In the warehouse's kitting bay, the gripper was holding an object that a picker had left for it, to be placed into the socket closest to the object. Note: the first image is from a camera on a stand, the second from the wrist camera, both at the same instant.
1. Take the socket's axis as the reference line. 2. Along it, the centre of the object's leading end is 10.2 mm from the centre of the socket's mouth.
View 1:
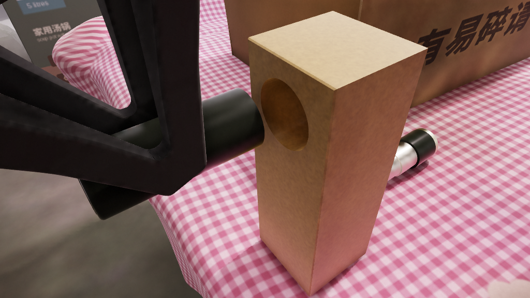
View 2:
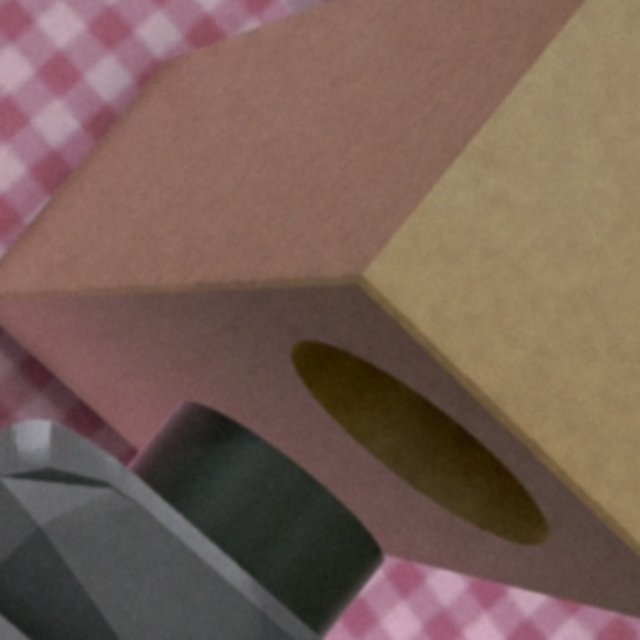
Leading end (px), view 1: [246, 117]
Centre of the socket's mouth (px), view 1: [282, 115]
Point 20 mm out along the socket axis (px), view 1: [232, 138]
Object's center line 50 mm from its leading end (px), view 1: [96, 181]
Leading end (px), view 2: [279, 484]
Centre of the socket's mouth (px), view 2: [416, 444]
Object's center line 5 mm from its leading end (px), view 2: [241, 531]
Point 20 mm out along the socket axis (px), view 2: [267, 630]
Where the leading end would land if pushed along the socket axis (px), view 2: [356, 389]
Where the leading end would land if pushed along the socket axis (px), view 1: [270, 107]
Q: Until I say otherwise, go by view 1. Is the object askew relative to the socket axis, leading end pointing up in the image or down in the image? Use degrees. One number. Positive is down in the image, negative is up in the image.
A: 0
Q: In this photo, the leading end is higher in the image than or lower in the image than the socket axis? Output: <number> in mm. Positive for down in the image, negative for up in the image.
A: -4.3
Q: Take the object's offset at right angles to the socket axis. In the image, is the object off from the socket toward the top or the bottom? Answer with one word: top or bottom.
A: top
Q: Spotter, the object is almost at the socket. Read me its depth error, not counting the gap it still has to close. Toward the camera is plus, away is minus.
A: -5.6 mm
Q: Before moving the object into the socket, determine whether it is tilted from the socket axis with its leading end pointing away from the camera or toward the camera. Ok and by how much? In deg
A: 0°
